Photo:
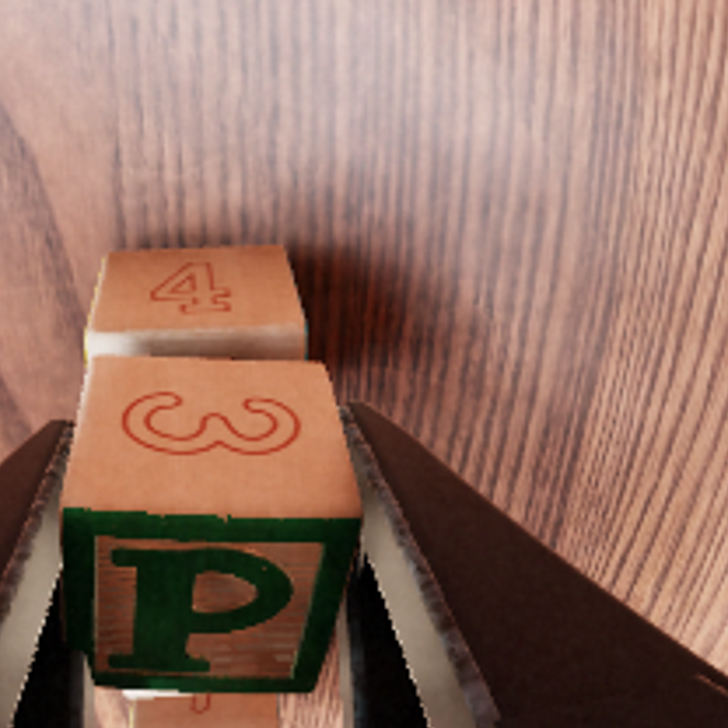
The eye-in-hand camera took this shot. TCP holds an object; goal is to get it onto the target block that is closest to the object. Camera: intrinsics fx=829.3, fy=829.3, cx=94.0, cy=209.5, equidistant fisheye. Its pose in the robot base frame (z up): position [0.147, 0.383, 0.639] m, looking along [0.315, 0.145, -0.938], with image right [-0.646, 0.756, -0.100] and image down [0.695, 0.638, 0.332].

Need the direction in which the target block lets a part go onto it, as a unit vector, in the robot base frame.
[0.00, 0.00, -1.00]

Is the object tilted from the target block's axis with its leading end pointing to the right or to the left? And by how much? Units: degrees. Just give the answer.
0°

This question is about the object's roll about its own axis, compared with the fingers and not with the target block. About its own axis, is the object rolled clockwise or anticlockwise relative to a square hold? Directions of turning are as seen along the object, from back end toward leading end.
clockwise

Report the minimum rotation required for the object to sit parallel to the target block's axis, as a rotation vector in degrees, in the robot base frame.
[1, -1, 0]

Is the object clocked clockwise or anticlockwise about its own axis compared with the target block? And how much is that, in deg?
clockwise, 5°

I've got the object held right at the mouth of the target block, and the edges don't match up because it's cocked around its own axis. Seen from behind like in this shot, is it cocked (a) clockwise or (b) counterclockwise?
a

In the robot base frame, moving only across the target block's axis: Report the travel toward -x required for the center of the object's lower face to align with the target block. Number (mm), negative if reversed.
+0.2

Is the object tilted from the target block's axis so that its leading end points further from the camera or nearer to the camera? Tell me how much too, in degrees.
nearer, 1°
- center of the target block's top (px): [198, 425]
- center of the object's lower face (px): [200, 449]
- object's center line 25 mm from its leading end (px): [201, 585]
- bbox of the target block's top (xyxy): [81, 325, 309, 509]
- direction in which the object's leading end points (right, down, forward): [0.10, -0.36, 0.93]
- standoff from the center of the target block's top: 5.1 mm
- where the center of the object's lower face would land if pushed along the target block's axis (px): [200, 428]
